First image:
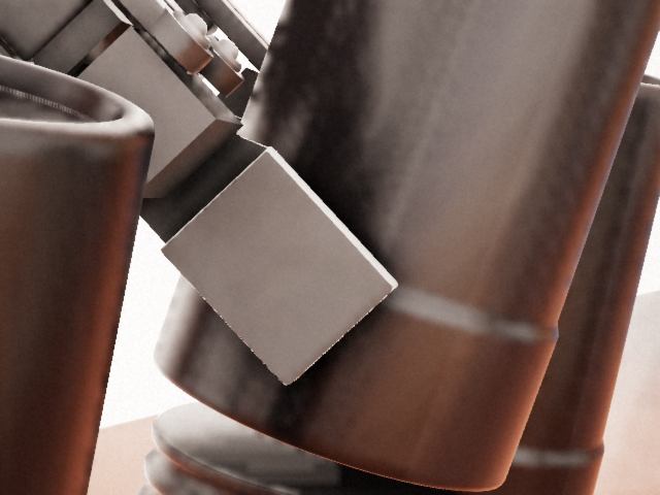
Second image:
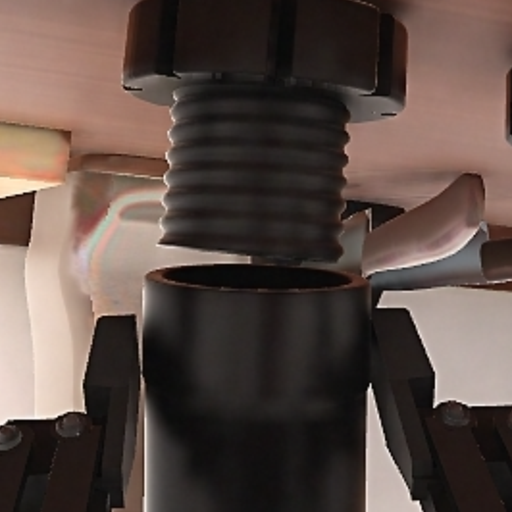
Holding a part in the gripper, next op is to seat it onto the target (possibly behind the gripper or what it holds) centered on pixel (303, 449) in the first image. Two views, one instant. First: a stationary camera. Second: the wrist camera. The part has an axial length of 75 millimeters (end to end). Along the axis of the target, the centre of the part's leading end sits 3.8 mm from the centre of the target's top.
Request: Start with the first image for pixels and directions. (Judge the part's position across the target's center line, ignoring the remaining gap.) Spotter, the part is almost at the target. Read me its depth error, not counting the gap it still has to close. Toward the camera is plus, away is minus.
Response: -1.9 mm
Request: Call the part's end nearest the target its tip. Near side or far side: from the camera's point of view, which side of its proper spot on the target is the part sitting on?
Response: Far side
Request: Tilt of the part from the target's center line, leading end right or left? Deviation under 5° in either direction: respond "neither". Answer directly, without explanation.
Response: left
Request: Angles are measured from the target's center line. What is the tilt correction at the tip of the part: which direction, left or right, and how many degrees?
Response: Right, 7°
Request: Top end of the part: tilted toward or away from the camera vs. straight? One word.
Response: away
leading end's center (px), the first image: (328, 418)
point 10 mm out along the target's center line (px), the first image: (322, 367)
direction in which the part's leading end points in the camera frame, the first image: [-0.33, 0.94, 0.12]
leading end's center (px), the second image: (256, 276)
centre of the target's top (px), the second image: (247, 254)
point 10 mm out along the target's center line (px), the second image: (243, 308)
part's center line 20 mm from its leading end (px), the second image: (255, 383)
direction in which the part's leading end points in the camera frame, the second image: [0.02, -0.99, 0.12]
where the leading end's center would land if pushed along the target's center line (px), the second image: (257, 256)
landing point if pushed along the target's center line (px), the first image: (321, 448)
